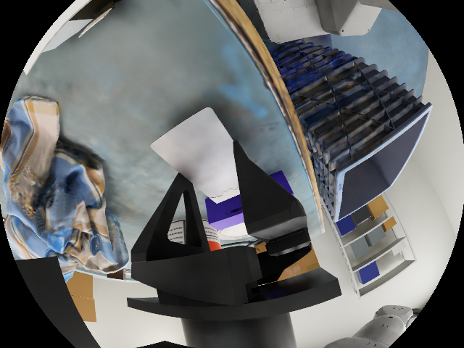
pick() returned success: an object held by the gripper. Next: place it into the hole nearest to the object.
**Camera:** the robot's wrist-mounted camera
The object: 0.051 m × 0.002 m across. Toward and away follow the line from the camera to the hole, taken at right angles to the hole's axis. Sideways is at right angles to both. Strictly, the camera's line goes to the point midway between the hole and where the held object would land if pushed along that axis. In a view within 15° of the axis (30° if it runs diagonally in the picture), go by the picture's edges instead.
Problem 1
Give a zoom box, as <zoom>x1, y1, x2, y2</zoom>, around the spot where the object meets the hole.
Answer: <zoom>130, 110, 290, 270</zoom>
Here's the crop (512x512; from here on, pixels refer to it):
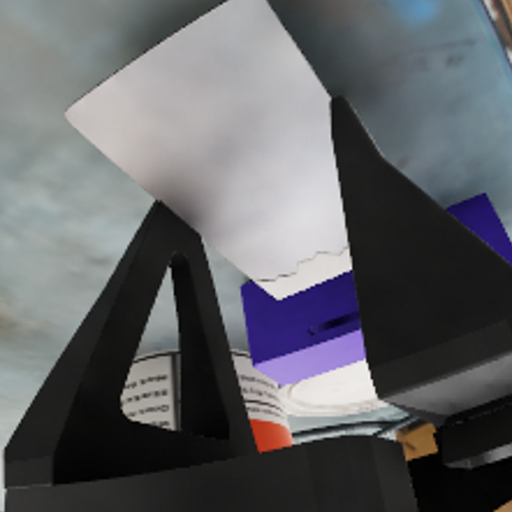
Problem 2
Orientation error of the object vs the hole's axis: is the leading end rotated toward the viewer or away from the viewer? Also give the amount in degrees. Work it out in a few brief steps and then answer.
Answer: If it were straight, the object would be seen about 32° from end-on
It's seen about 38° from end-on
Its tail end leans 38 - 32 = 6° away from the viewer, so its leading end points toward the viewer
Answer: toward, 6°
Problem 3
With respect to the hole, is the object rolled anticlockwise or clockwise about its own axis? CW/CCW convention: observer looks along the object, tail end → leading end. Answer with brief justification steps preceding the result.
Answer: Across its leading end, its midline runs from (277, 298) to (417, 238)
Matched to the hole, that would run from (277, 300) to (417, 236)
So it's rolled about 2° clockwise
Answer: clockwise
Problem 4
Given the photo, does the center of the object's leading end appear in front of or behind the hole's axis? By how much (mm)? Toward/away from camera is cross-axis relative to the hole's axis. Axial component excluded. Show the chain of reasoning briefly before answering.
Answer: Leading end at (345, 270), hole at (372, 309)
Gap along the axis ≈ 34.4 mm
Pushed straight in, it lands at (371, 311)
Its miss has a component of 0.6 px toward the viewer
Scale that way ≈ 2.4 px/mm
Offset = 0.6 / 2.4 = 0.2 mm
Answer: in front, 0.2 mm
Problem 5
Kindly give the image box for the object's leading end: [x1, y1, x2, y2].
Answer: [277, 236, 418, 300]
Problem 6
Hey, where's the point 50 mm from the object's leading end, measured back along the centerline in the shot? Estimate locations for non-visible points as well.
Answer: (260, 177)
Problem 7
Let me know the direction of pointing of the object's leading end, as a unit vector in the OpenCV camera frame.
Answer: [0.44, 0.54, 0.71]
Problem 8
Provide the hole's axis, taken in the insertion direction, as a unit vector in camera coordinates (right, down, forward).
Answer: [0.31, 0.55, 0.78]
